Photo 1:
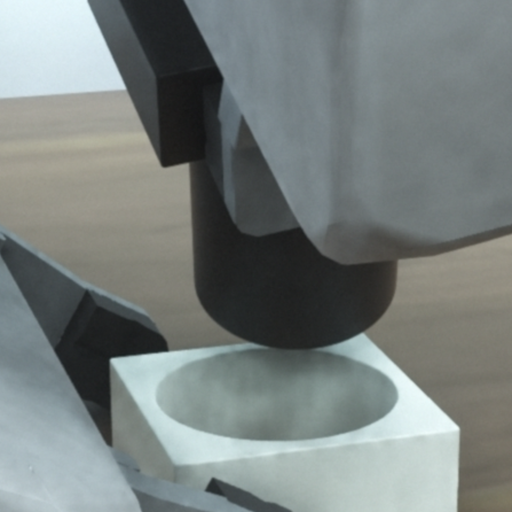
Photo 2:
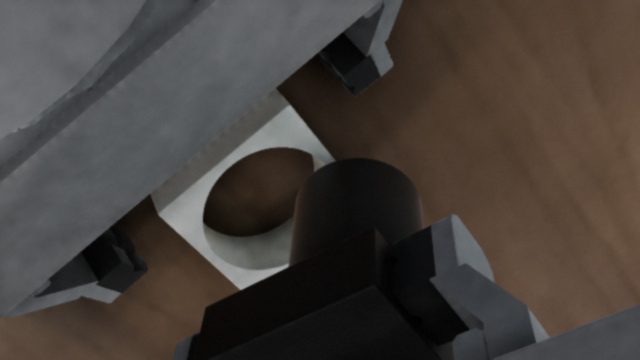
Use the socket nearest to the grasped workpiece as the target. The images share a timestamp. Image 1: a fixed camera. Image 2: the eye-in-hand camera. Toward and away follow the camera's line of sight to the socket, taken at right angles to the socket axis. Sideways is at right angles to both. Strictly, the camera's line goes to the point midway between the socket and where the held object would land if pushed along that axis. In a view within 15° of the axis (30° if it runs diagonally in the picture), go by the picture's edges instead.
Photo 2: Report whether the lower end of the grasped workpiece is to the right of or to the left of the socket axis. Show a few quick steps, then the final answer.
Leading end at (358, 208), socket at (272, 211)
Gap along the axis ≈ 12.6 mm
Pushed straight in, it lands at (341, 187)
Its miss has a component of 69.5 px right
Scale that way ≈ 3.38 px/mm
Offset = 69.5 / 3.38 = 20.6 mm
Final answer: Right
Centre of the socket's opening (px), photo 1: (276, 391)
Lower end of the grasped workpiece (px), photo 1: (295, 279)
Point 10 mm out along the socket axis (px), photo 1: (276, 336)
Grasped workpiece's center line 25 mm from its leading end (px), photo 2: (357, 268)
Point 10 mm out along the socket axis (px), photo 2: (283, 228)
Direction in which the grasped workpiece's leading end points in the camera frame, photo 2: [0.04, -0.59, 0.80]
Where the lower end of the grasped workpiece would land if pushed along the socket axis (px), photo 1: (295, 345)
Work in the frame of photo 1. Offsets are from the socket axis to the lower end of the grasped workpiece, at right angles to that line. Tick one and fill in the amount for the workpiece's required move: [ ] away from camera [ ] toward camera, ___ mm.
Toward camera, 21.9 mm
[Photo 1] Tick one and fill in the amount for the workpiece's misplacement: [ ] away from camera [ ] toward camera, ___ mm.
Away from camera, 21.9 mm
